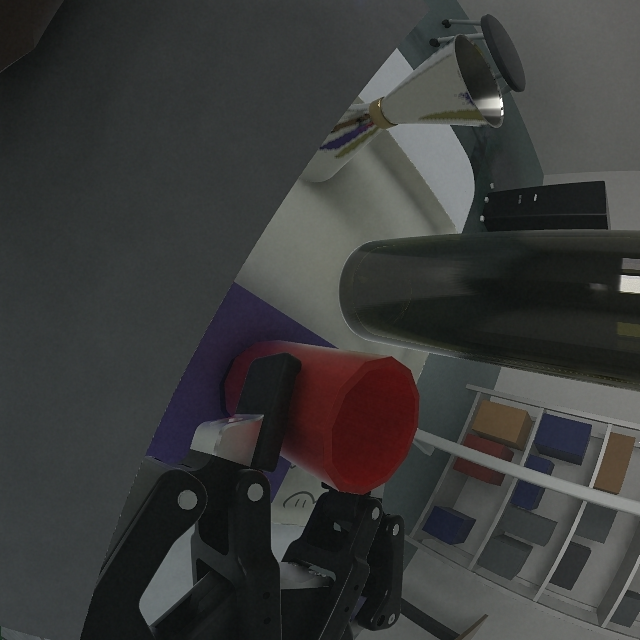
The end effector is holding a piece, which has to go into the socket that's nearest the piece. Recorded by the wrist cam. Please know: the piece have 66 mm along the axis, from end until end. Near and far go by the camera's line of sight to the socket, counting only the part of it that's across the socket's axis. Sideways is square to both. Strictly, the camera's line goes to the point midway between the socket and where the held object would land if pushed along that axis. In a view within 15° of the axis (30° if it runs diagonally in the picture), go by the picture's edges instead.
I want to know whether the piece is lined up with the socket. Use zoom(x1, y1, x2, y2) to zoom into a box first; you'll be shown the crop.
zoom(120, 220, 400, 500)
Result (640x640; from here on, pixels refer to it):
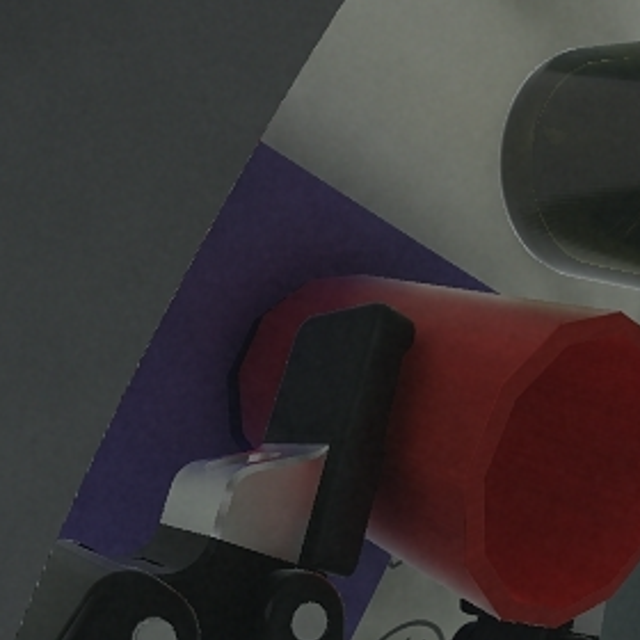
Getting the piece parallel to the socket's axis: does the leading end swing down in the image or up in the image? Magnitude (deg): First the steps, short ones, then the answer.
Leading end at (340,385)
50 mm back along its center line: (510,449)
If it were straight, that would be at (504,474)
The difference has a component of 25.6 px up in the image
At about 6.63 px/mm, that's 25.6 / 6.63 = 3.9 mm
Its tail end leans asin(3.9 / 50) = 4° that way, so its leading end points down in the image
So: Up, 4 degrees
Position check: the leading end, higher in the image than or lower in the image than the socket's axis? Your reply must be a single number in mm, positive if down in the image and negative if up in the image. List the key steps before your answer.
Leading end at (340,385), socket at (330,389)
Gap along the axis ≈ 3.7 mm
Pushed straight in, it lands at (332,380)
Its miss has a component of 8.5 px up in the image
Scale that way ≈ 4.83 px/mm
Offset = 8.5 / 4.83 = 1.8 mm
So: -1.8
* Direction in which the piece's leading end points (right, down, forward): [-0.63, -0.03, 0.78]
